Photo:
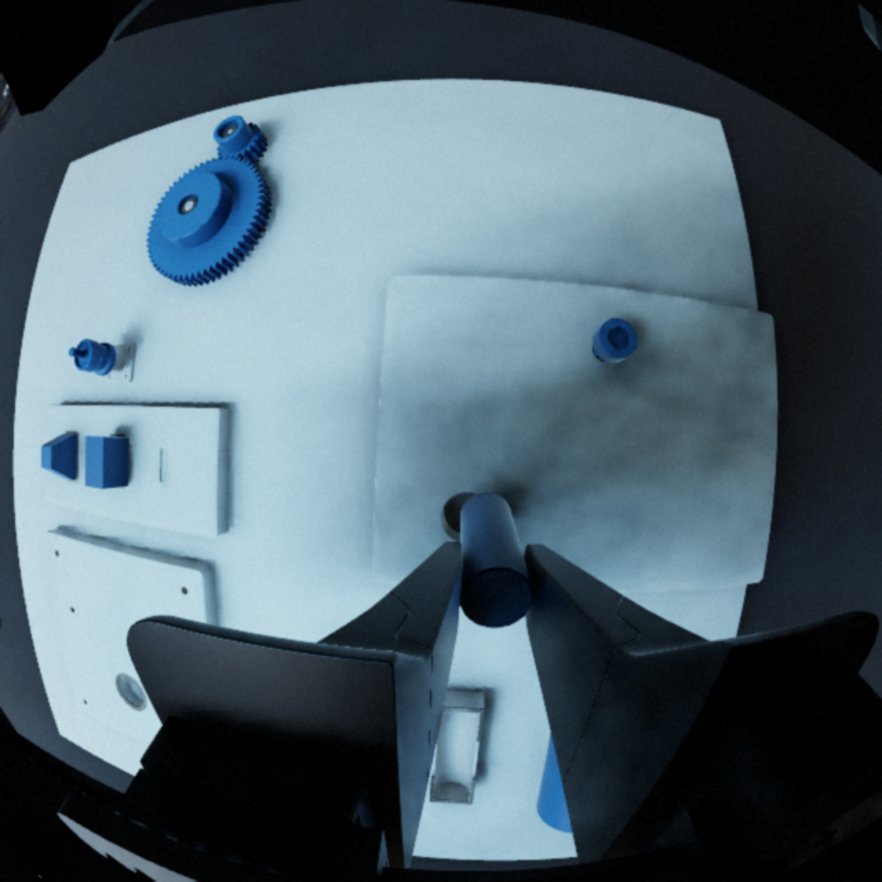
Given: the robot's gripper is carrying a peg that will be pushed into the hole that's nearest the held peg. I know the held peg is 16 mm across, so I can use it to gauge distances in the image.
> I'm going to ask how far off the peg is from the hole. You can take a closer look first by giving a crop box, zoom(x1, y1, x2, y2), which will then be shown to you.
zoom(380, 430, 560, 610)
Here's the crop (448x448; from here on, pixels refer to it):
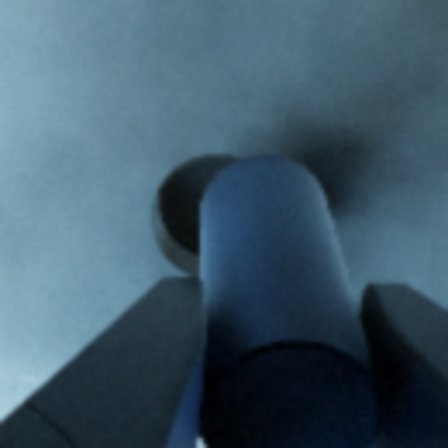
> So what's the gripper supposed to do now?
Tilt the peg's back end 13° up in the image, pivoting on its leading end. Move the peg 6 mm left and 1 mm down in the image. Then slide it straight in.
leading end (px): (263, 212)
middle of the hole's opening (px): (217, 218)
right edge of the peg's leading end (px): (326, 211)
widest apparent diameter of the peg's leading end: 126 px
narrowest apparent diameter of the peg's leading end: 115 px
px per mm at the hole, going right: 7.7
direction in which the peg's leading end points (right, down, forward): [0.04, -0.22, 0.98]
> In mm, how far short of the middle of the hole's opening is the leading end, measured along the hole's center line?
Can't tell exactly when looking along the axis: about 0 to 14 mm. A look from the side would settle it.
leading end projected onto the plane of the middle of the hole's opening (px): (262, 207)
